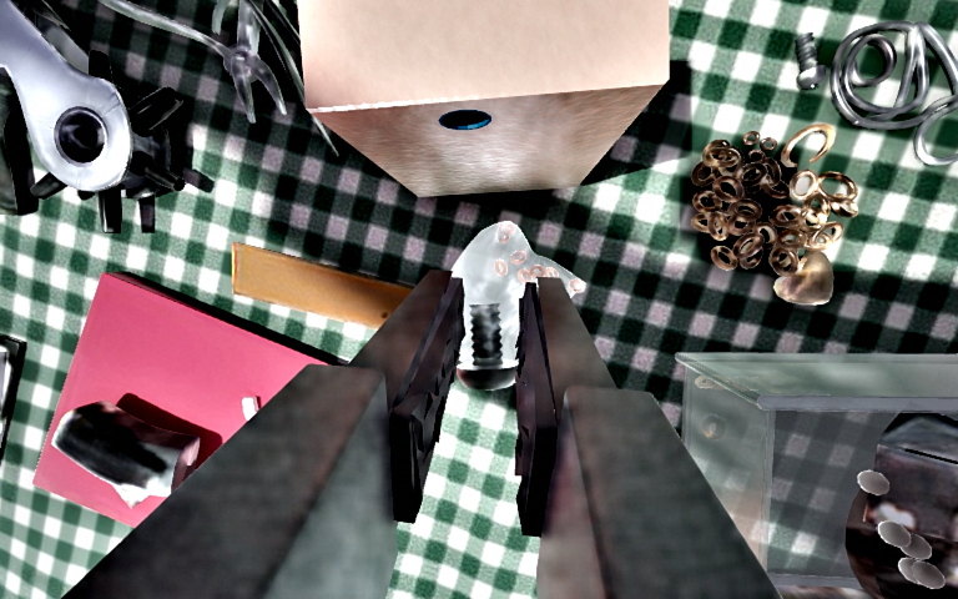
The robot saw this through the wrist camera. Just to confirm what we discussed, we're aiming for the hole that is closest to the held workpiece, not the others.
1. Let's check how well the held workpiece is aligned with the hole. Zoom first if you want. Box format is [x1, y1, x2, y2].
[210, 40, 670, 500]
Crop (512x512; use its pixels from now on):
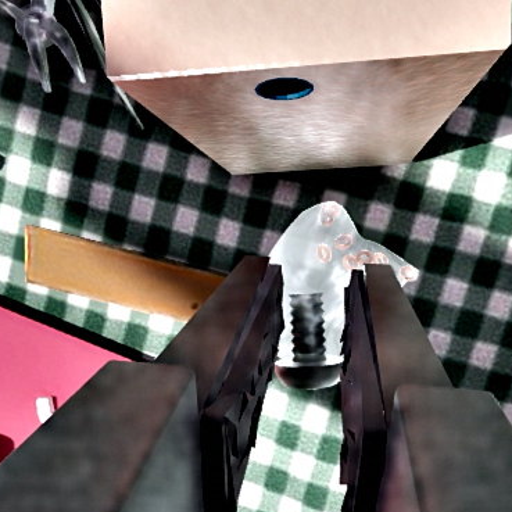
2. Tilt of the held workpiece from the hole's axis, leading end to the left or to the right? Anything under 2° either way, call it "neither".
neither
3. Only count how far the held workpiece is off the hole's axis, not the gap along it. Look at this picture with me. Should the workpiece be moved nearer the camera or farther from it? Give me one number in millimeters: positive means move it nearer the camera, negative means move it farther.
+3.7 mm
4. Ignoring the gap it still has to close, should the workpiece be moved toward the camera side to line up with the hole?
Yes
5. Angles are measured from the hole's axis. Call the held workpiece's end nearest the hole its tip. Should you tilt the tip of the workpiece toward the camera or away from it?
toward
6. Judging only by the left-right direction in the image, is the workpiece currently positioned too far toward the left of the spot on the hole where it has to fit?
No
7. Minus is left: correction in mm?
-2.0 mm
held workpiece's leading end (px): [305, 293]
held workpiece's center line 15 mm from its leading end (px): [310, 381]
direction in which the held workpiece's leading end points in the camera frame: [-0.05, -1.00, 0.01]
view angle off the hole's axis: 69°
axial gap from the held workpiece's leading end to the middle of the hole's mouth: 32.5 mm
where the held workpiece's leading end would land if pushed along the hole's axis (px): [297, 97]
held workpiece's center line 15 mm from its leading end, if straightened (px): [309, 379]
